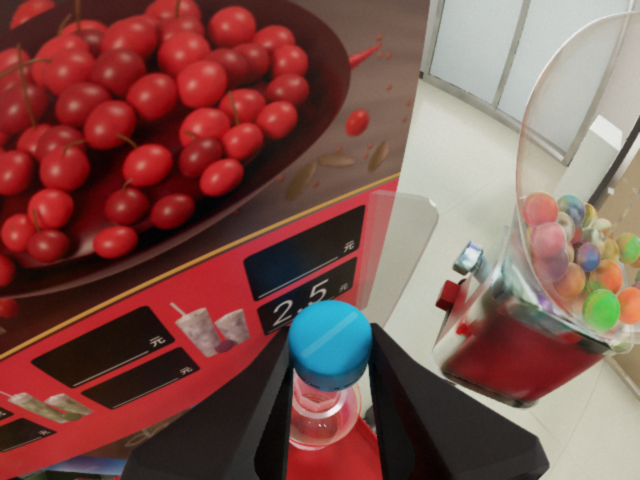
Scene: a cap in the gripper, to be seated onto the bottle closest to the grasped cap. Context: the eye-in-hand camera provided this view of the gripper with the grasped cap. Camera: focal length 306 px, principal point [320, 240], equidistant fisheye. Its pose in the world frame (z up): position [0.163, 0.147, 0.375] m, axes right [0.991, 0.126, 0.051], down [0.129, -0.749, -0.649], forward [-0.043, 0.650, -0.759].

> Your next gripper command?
Swing the cap's upper end 5° right, pivoting on its leading end. Move the cap 3 mm left and 3 mm down in the image. Then push it straight on.
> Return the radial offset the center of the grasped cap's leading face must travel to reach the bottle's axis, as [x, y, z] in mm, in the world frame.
[-2.4, -3.3, 0.0]
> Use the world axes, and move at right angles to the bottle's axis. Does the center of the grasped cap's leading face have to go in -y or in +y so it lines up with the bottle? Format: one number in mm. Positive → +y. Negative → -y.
-3
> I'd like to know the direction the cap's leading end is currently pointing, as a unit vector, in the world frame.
[0.08, -0.02, -1.00]
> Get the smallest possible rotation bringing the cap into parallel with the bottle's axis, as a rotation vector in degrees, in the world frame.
[1, 5, 0]
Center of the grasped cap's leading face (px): [330, 355]
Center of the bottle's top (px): [319, 382]
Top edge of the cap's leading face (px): [329, 322]
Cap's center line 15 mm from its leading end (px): [330, 340]
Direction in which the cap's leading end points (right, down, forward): [0.03, 0.68, 0.74]
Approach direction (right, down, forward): [-0.05, 0.65, 0.76]
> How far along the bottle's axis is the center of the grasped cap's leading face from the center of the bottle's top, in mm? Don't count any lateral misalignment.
Unclear when looking along the axis: about 29 to 45 mm. A look from the side would help.
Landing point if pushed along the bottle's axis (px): [324, 376]
